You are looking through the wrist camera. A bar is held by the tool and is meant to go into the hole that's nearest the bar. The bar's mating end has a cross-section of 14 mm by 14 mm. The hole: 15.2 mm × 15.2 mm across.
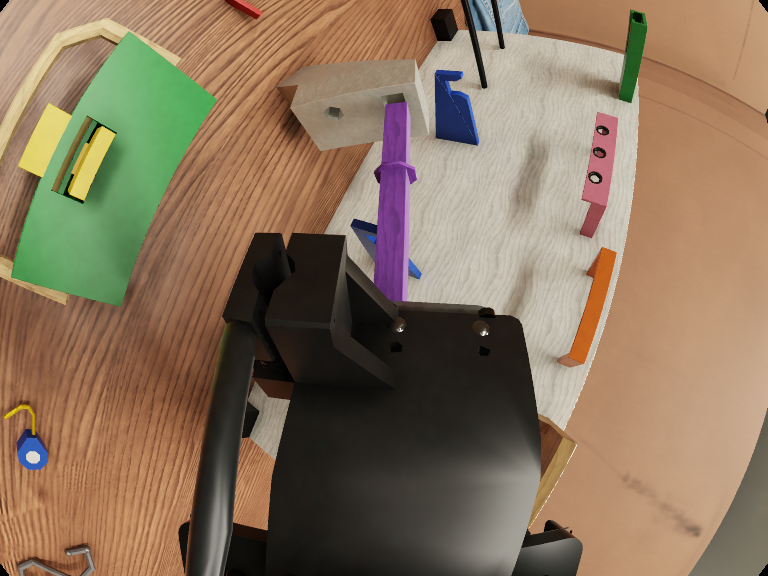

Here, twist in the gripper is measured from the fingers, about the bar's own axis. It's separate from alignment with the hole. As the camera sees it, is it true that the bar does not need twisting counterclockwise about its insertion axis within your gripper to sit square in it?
Yes

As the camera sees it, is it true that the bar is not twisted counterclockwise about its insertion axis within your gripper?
No

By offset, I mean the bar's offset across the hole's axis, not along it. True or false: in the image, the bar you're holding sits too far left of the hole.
False

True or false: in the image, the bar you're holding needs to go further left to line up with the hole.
True

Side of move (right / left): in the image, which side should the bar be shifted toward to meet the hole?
Left
